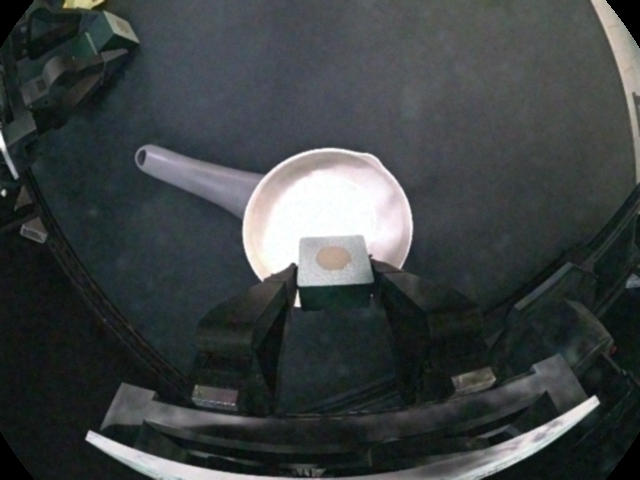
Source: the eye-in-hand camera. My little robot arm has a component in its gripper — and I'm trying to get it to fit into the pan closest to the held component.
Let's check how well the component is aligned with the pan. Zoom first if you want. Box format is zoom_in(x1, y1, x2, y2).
zoom_in(150, 70, 460, 380)
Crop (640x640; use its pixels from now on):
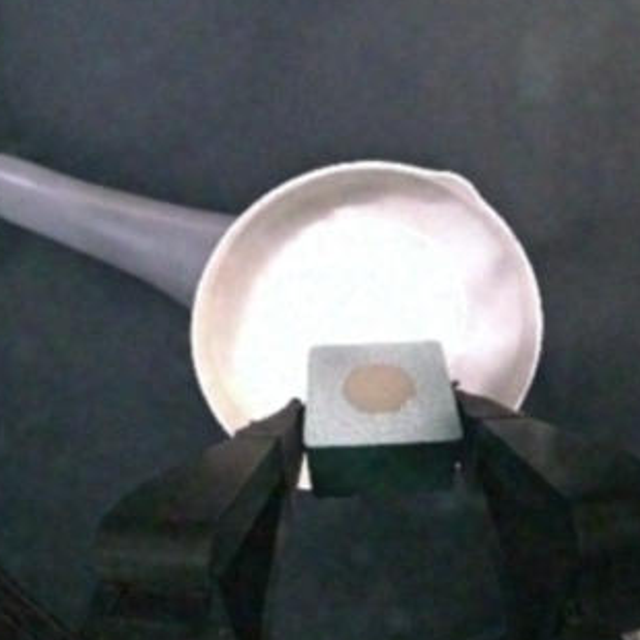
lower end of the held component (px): (375, 370)
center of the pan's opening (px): (372, 348)
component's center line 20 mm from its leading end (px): (379, 421)
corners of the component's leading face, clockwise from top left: (309, 345), (440, 340), (435, 393), (315, 399)
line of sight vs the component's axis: 42°
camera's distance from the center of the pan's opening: 17.1 cm
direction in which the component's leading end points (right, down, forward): [-0.02, -0.64, 0.77]
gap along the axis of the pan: 18.4 mm
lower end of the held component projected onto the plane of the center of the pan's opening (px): (372, 347)
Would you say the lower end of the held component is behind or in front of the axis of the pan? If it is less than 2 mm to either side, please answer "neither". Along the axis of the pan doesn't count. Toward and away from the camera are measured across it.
neither
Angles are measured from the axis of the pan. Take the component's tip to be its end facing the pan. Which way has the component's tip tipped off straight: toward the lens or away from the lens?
Toward the lens, by 18°.
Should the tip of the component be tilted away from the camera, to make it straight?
Yes
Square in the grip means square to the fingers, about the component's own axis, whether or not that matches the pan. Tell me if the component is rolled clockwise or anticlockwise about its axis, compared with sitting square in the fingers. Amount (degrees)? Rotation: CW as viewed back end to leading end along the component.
clockwise, 1°
